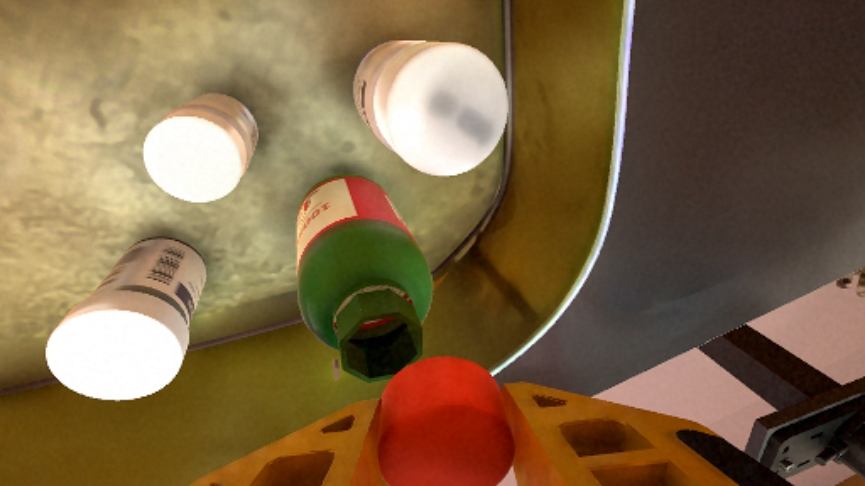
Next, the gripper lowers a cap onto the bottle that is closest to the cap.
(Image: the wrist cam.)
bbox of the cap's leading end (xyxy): [380, 355, 501, 448]
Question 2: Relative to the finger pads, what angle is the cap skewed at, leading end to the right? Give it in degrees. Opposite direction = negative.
0.0
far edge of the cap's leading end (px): [453, 447]
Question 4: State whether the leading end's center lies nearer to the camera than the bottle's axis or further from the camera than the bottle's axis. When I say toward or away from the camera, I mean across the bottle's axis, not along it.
further
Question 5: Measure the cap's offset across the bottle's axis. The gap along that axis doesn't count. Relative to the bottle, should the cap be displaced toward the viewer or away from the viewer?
Toward the viewer
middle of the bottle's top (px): [382, 349]
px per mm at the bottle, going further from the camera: 3.1
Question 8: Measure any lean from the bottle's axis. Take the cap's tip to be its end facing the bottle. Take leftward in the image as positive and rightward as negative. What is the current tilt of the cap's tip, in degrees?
-12.1°
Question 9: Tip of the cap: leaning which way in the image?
Right
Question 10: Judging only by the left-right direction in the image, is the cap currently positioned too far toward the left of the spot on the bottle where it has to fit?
No
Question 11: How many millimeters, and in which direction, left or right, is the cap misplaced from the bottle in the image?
9 mm, right
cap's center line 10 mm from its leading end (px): [444, 440]
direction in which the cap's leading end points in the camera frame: [-0.06, -0.39, 0.92]
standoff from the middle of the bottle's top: 17 mm
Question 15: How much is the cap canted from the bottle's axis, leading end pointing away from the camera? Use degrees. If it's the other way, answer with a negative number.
6.2
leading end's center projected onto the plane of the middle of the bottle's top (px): [422, 356]
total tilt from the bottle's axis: 13.6°
